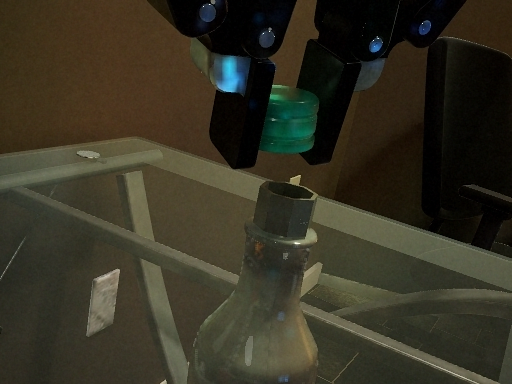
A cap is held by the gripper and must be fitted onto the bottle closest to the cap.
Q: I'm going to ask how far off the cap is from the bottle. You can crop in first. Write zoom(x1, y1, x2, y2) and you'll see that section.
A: zoom(160, 60, 320, 220)
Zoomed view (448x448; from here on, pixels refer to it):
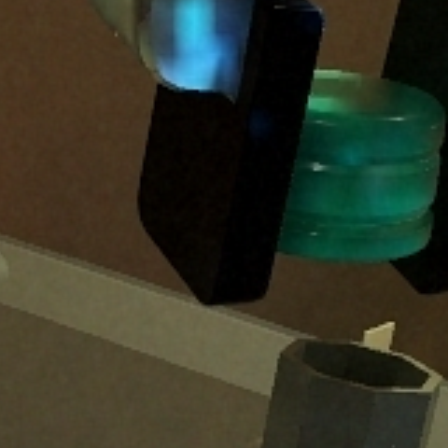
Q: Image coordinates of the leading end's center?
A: (322, 229)
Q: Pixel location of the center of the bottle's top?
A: (361, 364)
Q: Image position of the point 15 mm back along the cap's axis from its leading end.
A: (337, 106)
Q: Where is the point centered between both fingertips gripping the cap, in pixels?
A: (312, 260)
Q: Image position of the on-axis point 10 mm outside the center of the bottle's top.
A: (377, 287)
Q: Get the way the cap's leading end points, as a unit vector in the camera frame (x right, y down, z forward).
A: [-0.11, 0.92, 0.37]
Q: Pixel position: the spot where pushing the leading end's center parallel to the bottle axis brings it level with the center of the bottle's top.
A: (297, 355)
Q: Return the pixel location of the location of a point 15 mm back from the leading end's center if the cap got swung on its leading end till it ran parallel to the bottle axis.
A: (346, 106)
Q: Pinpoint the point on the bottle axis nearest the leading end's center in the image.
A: (387, 239)
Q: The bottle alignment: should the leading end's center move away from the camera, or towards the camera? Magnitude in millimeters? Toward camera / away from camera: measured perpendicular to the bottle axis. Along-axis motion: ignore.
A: Away, 1.7 mm
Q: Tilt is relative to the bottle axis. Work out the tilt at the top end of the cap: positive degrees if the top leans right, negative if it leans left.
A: -3.6°
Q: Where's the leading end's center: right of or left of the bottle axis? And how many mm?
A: Left, 8.0 mm
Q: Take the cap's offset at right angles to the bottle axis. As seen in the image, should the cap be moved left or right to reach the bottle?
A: Right
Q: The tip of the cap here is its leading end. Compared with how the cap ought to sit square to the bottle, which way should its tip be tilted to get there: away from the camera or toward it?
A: Toward it
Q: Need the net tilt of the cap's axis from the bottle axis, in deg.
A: 6.2 deg
